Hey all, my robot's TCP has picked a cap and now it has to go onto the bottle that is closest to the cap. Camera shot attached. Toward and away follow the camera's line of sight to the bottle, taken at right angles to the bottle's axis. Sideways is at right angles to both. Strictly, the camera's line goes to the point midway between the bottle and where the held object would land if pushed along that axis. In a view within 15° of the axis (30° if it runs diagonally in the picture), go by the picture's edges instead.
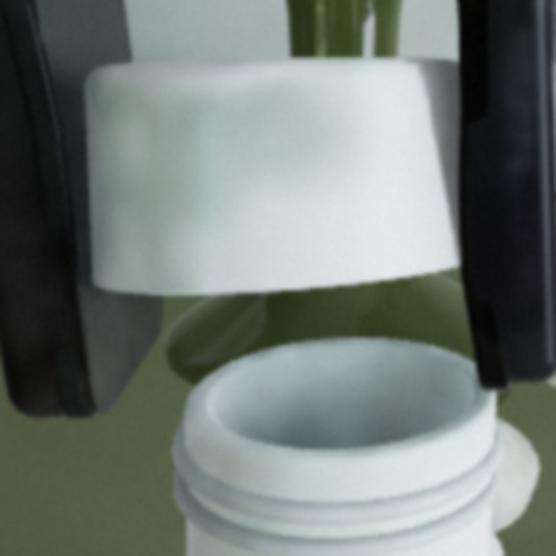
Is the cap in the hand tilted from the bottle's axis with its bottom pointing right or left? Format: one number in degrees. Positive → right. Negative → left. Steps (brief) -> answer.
Bottom at (297, 266)
10 mm back along its center line: (291, 147)
If it were straight, that would be at (297, 151)
The difference has a component of 6.2 px left
At about 13.03 px/mm, that's 6.2 / 13.03 = 0.5 mm
Its back end leans asin(0.5 / 10) = 3° that way, so its bottom points right
Final answer: +3
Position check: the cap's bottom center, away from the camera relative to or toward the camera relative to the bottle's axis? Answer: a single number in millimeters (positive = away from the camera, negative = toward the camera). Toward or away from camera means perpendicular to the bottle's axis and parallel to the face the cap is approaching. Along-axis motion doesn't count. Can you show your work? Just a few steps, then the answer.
Bottom at (297, 266), bottle at (346, 389)
Gap along the axis ≈ 12.2 mm
Pushed straight on, it lands at (298, 400)
Its miss has a component of 7.7 px toward the camera
Scale that way ≈ 4.77 px/mm
Offset = 7.7 / 4.77 = 1.6 mm
Final answer: -1.6
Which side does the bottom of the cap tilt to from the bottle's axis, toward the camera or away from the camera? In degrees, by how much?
12° toward
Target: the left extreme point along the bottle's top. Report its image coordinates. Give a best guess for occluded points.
(183, 399)
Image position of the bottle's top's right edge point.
(496, 380)
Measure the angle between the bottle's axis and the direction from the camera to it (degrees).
66
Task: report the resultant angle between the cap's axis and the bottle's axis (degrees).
13
